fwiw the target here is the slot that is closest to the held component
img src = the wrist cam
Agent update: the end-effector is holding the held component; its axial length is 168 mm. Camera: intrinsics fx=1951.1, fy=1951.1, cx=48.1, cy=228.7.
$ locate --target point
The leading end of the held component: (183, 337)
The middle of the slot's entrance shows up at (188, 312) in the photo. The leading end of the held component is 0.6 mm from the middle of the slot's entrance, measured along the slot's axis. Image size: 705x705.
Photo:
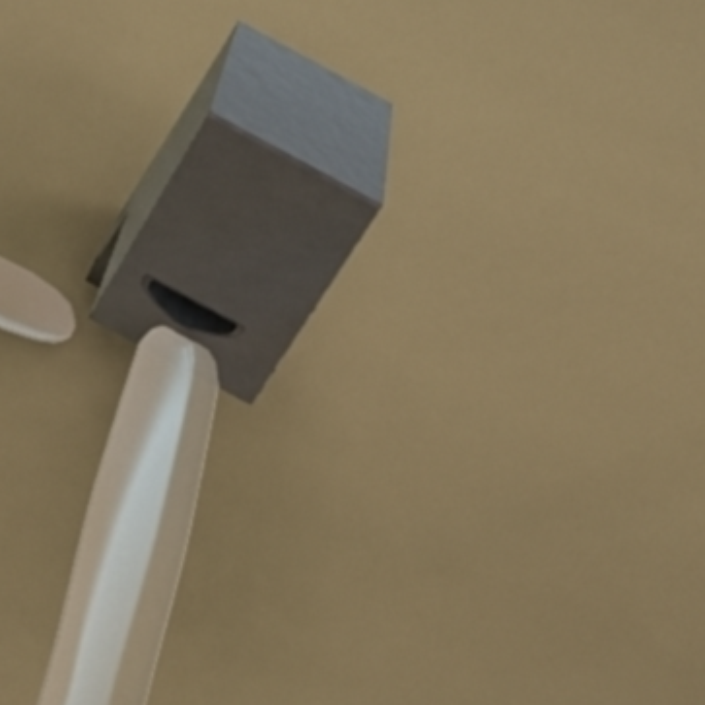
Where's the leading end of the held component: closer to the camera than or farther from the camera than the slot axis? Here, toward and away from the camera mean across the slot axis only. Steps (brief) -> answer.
Leading end at (183, 337), slot at (188, 312)
Gap along the axis ≈ 0.6 mm
Pushed straight in, it lands at (183, 335)
Its miss has a component of 23.1 px farther from the camera
Scale that way ≈ 6.59 px/mm
Offset = 23.1 / 6.59 = 3.5 mm
Answer: farther
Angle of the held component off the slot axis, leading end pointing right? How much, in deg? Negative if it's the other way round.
-1
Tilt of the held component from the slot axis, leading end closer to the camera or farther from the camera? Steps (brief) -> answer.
If it were straight, the held component would be seen about 29° from end-on
It's seen about 27° from end-on
Its tail end leans 29 - 27 = 2° closer to the camera, so its leading end points farther from the camera
Answer: farther
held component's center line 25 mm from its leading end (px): (161, 427)
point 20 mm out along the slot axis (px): (167, 386)
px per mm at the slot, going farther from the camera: 6.6
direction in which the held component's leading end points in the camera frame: [0.17, -0.39, 0.91]
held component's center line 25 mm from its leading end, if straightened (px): (156, 433)
